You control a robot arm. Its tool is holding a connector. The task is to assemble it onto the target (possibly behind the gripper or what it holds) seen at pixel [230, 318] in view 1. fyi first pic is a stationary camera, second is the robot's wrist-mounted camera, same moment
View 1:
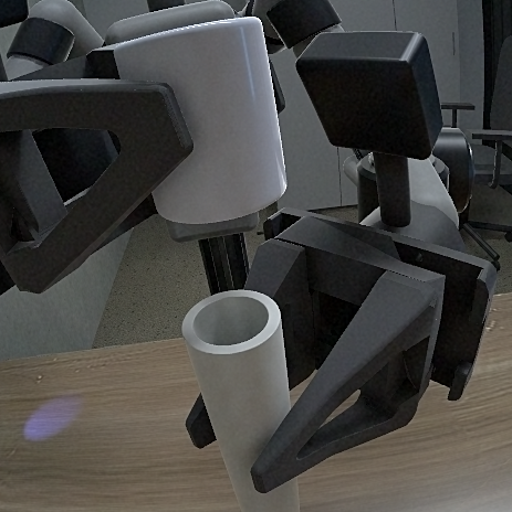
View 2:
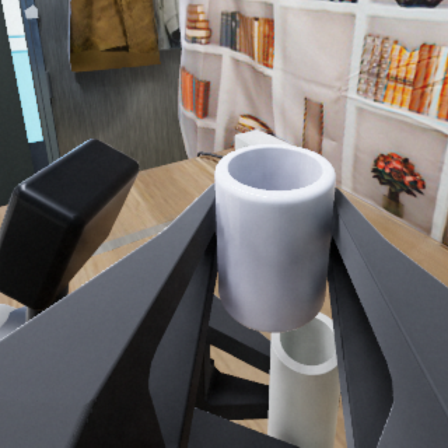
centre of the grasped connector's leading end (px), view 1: [221, 195]
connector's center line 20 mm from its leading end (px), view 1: [205, 119]
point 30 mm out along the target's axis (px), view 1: [207, 213]
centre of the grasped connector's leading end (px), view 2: [271, 287]
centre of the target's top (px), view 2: [307, 338]
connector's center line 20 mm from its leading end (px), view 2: [273, 233]
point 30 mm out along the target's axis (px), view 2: [312, 268]
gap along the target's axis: 28.0 mm
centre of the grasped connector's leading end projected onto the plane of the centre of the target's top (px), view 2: [269, 355]
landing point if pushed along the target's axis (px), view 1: [238, 285]

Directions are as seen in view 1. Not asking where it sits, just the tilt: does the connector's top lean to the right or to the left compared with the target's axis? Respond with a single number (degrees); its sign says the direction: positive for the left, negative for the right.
1

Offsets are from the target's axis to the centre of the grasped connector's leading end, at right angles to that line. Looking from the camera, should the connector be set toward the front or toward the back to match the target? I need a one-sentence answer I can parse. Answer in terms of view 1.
It should be set toward the front.

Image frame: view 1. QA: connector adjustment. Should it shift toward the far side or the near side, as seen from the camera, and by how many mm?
Near side, 14.5 mm

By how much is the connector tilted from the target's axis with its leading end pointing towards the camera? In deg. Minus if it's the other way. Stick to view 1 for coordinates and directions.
1
